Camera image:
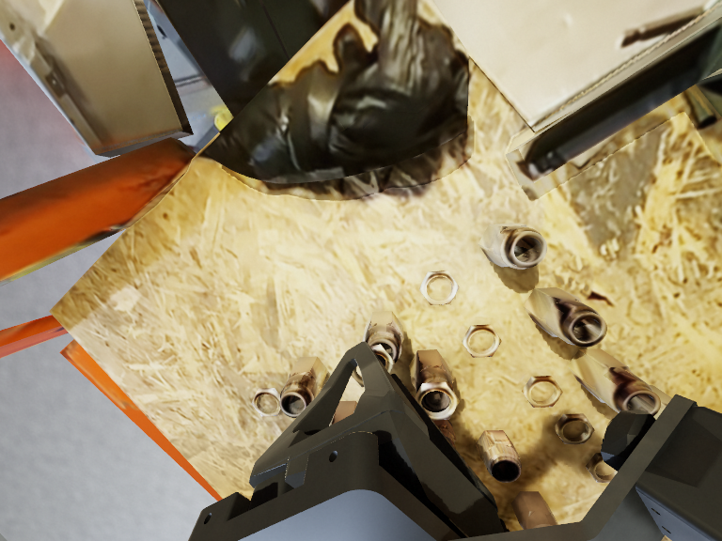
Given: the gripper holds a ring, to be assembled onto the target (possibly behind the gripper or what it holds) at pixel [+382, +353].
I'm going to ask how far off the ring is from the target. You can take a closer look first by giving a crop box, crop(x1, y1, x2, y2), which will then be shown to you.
crop(320, 310, 430, 420)
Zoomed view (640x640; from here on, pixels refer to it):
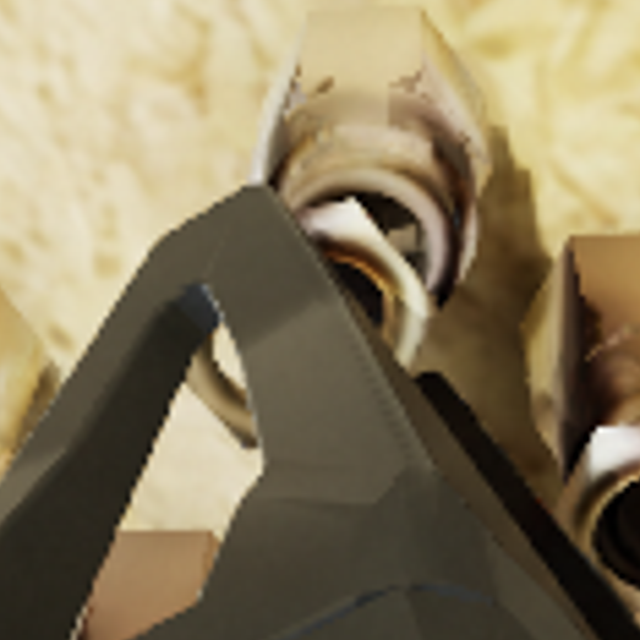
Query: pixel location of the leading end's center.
(297, 318)
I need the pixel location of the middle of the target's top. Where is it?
(366, 253)
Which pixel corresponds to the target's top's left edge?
(269, 243)
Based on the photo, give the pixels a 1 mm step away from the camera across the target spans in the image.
8.3
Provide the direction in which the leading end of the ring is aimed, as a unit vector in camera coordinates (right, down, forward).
[-0.19, -0.25, 0.95]
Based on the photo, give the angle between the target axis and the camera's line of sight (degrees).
28 degrees
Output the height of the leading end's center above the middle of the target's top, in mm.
9.2 mm
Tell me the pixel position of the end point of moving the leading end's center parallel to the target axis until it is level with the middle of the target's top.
(302, 273)
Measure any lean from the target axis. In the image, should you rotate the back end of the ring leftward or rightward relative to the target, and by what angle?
Leftward, 16°
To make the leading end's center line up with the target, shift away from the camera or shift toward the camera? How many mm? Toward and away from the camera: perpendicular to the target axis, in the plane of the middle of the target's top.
toward, 3.2 mm
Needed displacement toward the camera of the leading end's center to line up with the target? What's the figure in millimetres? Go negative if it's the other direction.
3.2
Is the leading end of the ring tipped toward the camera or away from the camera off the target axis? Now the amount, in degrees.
toward, 2 degrees
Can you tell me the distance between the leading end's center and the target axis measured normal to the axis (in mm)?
7.6 mm
